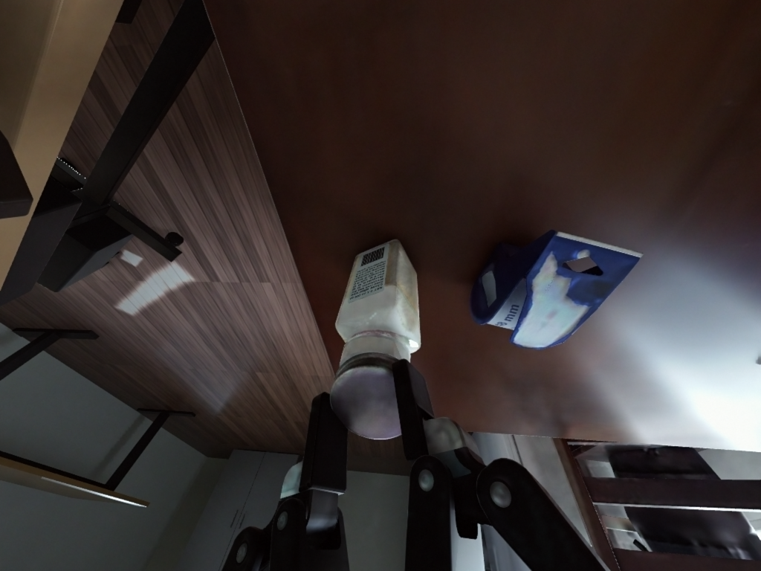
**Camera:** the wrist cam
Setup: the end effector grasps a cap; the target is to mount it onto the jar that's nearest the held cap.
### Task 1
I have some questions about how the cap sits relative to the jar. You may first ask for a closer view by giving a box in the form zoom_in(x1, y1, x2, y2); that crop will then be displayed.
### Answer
zoom_in(290, 320, 460, 490)
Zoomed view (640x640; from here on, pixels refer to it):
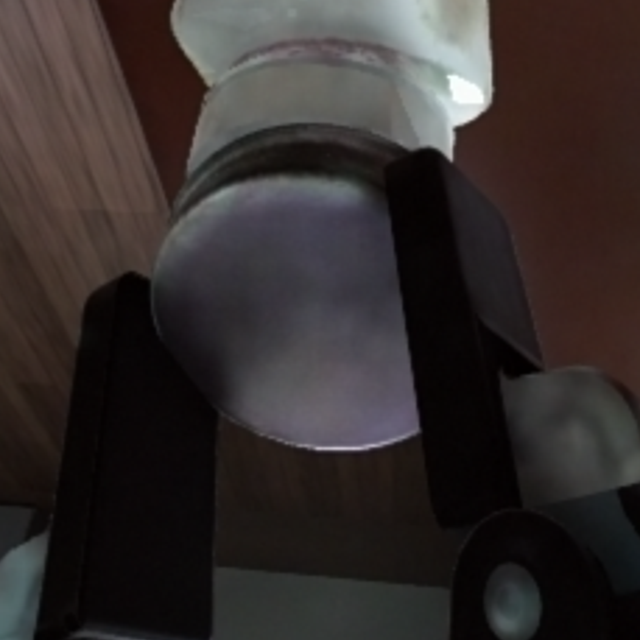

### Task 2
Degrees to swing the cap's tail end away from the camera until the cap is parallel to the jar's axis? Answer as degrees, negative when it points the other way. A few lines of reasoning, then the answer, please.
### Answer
If it were straight, the cap would be seen about 63° from end-on
It's seen about 42° from end-on
Its tail end leans 63 - 42 = 21° towards the camera, so its leading end points away from the camera
So: 21

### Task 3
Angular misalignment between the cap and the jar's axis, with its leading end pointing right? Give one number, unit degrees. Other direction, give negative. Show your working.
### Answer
Leading end at (325, 262)
10 mm back along its center line: (312, 319)
If it were straight, that would be at (318, 338)
The difference has a component of 7.6 px left
At about 7.9 px/mm, that's 7.6 / 7.9 = 1.0 mm
Its tail end leans asin(1.0 / 10) = 6° that way, so its leading end points right
So: 6

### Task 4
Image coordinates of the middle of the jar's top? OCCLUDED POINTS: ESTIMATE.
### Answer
(317, 198)

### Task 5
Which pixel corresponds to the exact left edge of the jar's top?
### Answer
(184, 182)

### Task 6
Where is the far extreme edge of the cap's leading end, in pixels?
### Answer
(306, 386)

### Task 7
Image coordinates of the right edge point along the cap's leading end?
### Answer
(490, 294)

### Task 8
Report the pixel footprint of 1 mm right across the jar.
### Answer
6.9

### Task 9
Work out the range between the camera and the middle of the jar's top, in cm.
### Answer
13.7 cm

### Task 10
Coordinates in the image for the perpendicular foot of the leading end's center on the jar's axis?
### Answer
(310, 260)

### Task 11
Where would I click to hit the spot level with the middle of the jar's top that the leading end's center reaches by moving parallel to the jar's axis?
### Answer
(332, 200)

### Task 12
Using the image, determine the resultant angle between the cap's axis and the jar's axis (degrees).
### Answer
21°
